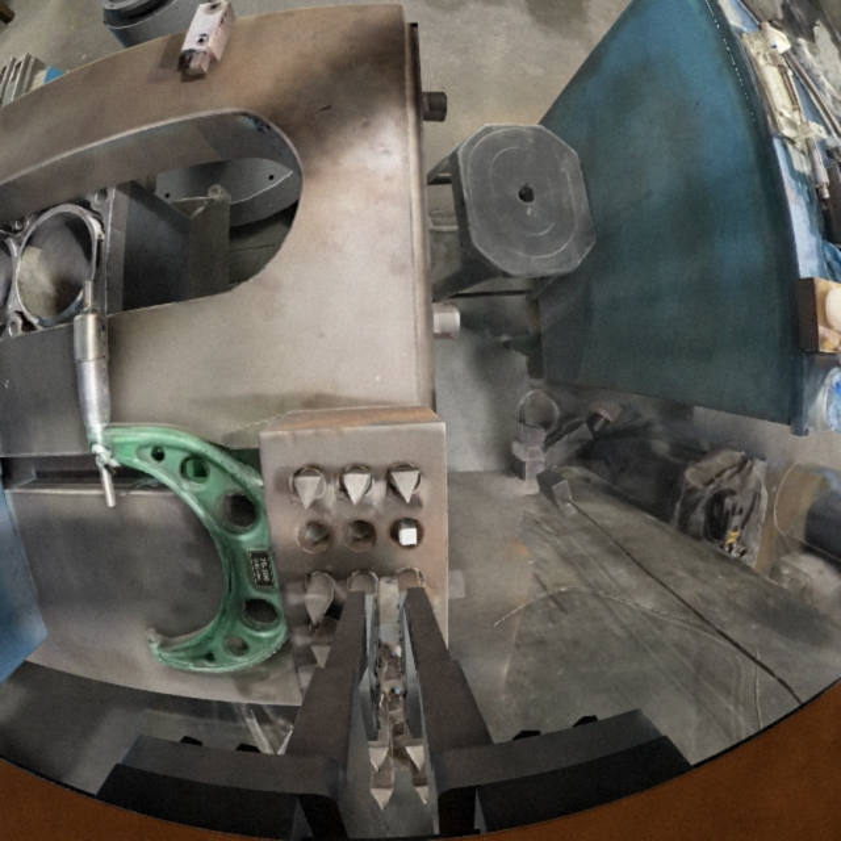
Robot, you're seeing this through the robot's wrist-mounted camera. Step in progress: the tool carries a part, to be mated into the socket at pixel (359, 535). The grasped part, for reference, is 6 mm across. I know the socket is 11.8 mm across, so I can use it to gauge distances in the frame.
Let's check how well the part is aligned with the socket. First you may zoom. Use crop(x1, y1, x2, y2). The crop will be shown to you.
crop(310, 500, 480, 670)
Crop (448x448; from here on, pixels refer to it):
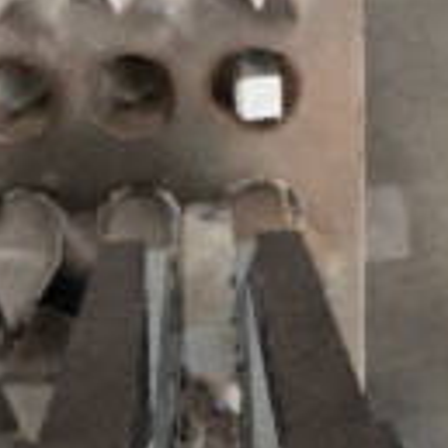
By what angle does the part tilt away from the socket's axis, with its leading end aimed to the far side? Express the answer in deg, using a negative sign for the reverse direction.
+4
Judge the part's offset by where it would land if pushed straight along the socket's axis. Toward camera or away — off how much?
3.6 mm away from the camera.
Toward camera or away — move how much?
3.6 mm toward the camera.
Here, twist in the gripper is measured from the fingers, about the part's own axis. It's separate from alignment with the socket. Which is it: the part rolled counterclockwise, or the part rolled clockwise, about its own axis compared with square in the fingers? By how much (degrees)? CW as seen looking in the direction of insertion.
1° counterclockwise
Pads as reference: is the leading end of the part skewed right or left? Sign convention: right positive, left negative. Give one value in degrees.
0
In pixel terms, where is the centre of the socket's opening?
[130, 95]
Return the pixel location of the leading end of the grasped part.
[205, 225]
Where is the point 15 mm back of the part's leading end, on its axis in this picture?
[206, 287]
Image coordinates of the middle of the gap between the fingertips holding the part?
[208, 308]
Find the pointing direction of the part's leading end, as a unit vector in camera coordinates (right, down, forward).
[-0.08, -0.08, 0.99]
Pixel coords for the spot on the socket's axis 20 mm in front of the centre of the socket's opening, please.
[123, 161]
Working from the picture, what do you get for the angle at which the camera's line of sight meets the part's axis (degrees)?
26
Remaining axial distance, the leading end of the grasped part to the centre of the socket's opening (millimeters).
28.6 mm
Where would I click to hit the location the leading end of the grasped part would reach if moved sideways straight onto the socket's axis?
[120, 195]
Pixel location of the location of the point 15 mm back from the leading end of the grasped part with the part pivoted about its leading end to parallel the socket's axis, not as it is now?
[208, 296]
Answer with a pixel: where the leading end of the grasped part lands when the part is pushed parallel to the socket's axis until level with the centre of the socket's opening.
[201, 121]
